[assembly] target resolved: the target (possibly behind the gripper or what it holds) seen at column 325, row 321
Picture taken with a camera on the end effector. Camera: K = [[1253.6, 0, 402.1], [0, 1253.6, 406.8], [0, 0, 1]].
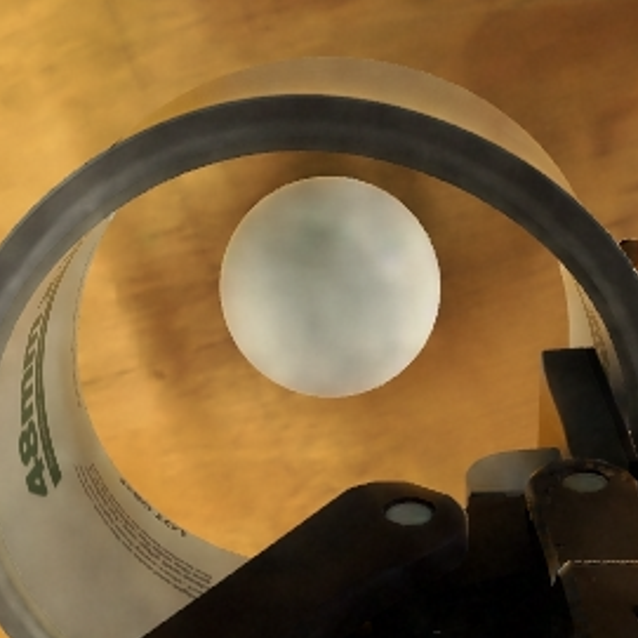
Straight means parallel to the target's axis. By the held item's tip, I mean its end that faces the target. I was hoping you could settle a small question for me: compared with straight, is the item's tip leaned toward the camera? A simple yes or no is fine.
No
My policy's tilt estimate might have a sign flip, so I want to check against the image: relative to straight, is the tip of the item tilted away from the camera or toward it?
The tip is tilted away from the camera.
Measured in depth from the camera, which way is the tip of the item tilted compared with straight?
Away from the camera
